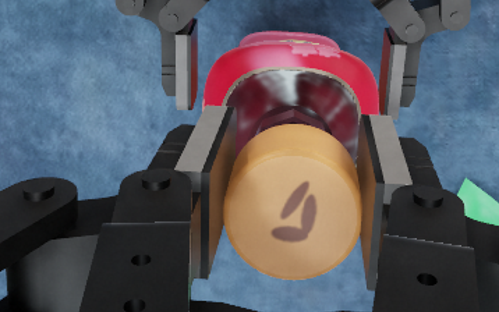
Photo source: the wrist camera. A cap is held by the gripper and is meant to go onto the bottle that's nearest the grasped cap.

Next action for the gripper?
Tilt the cap's tail end 7.3 deg toward the top of the picture, pivoting on its leading end. Then guide it straight on.
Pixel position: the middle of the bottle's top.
(291, 161)
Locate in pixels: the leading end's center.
(294, 185)
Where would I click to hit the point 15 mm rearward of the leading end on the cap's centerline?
(292, 211)
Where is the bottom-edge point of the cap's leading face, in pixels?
(294, 245)
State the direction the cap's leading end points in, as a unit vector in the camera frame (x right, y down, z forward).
[0.04, -0.16, 0.99]
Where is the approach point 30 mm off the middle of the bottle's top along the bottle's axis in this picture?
(292, 189)
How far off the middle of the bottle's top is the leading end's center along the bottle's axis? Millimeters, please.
Hard to tell from nearly end-on: probably 19 to 39 mm. A look from the side would settle it.
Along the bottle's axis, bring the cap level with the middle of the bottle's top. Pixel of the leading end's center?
(292, 158)
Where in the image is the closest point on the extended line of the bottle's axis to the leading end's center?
(292, 187)
